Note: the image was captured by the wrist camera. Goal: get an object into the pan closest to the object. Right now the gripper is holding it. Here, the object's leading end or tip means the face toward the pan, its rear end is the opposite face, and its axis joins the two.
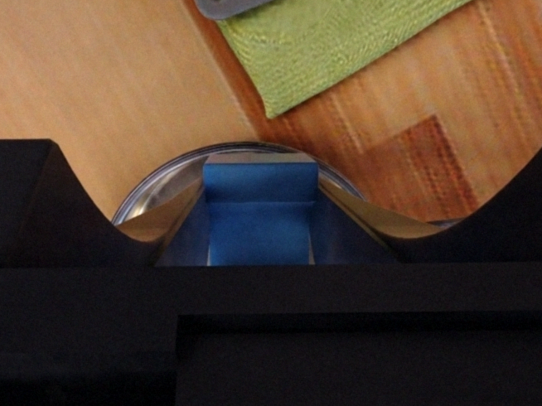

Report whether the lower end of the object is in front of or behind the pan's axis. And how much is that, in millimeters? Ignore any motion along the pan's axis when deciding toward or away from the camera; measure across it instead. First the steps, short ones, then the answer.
Leading end at x=258, y=247, pan at x=245, y=287
Gap along the axis ≈ 5.3 mm
Pushed straight in, it lands at x=258, y=241
Its miss has a component of 45.9 px toward the viewer
Scale that way ≈ 2.84 px/mm
Offset = 45.9 / 2.84 = 16.2 mm
=> In front, 16.2 mm

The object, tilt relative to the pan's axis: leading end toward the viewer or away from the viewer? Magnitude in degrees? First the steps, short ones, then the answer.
If it were straight, the object would be seen about 21° from end-on
It's seen about 15° from end-on
Its rear end leans 21 - 15 = 6° toward the viewer, so its leading end points away from the viewer
=> Away, 6°

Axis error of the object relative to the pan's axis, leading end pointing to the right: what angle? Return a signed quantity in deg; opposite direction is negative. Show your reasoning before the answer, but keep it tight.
Leading end at x=258, y=247
10 mm back along its center line: x=259, y=256
If it were straight, that would be at x=259, y=259
The difference has a component of 0.5 px to the right
At about 3.36 px/mm, that's 0.5 / 3.36 = 0.1 mm
Its rear end leans asin(0.1 / 10) = 1° that way, so its leading end points to the left
=> -1

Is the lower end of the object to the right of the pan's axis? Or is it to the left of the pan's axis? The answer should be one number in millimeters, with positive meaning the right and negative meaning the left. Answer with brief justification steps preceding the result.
Leading end at x=258, y=247, pan at x=245, y=287
Gap along the axis ≈ 5.3 mm
Pushed straight in, it lands at x=258, y=241
Its miss has a component of 13.1 px to the right
Scale that way ≈ 3.03 px/mm
Offset = 13.1 / 3.03 = 4.3 mm
=> +4.3
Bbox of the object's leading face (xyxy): [209, 152, 305, 338]
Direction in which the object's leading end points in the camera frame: [0.00, -0.12, 0.99]
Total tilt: 6°
